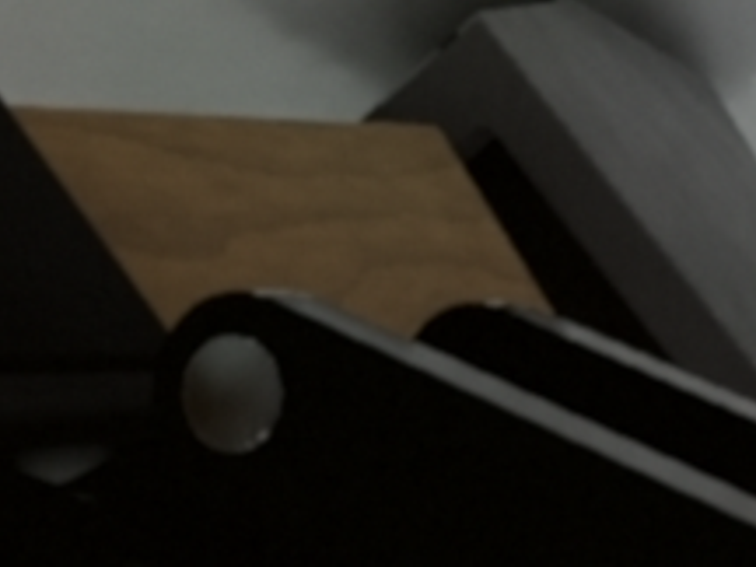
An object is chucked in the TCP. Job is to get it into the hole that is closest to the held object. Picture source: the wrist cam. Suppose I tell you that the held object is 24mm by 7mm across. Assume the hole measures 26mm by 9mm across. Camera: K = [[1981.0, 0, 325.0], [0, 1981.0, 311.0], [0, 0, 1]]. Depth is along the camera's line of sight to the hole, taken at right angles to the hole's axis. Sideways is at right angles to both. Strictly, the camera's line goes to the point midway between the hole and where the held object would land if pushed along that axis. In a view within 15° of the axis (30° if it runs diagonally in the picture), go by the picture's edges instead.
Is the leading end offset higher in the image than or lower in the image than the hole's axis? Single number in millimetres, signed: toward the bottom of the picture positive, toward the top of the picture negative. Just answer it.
-2
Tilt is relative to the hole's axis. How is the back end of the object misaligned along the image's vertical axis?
Tilted up
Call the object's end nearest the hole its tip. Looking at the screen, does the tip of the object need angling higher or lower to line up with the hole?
Higher
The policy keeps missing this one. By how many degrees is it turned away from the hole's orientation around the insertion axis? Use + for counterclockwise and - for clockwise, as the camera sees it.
-4°
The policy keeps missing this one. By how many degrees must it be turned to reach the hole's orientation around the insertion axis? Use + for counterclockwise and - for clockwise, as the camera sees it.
4°
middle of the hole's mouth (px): (543, 281)
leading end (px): (483, 281)
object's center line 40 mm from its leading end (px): (211, 315)
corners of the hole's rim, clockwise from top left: (405, 188), (484, 119), (687, 378), (601, 442)
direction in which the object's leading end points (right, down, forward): [0.46, -0.06, 0.89]
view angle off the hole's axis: 21 deg
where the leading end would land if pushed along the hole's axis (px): (535, 256)
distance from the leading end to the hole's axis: 2 mm
